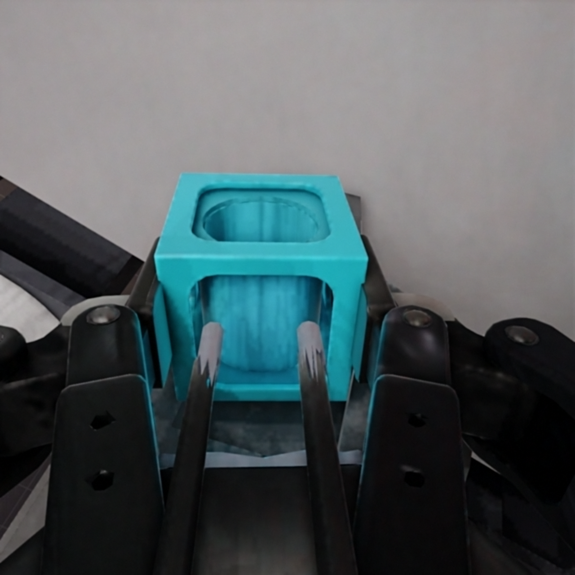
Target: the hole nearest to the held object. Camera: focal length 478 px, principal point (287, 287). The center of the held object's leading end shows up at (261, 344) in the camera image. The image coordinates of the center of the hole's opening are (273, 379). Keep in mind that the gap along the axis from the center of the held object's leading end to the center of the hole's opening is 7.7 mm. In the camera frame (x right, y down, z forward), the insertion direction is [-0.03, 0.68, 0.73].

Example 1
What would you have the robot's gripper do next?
Swing the held object's rear end 12° to the near side, pivoting on its leading end. Turn it 18° clockwise, as seen from its rear end. Shift the held object 4 mm right and 7 mm to the near side. Then push it straight in.

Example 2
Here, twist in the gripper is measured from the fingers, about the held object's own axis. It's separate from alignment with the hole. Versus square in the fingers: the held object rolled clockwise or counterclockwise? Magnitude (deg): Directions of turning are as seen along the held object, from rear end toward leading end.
Counterclockwise, 1°

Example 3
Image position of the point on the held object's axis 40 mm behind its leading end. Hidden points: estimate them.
(260, 225)

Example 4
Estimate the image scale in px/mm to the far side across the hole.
2.9

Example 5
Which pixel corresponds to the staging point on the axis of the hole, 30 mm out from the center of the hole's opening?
(274, 315)

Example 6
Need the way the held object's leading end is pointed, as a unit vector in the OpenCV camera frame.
[-0.03, 0.82, 0.58]

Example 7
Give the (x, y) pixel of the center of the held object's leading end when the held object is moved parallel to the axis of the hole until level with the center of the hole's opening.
(261, 358)
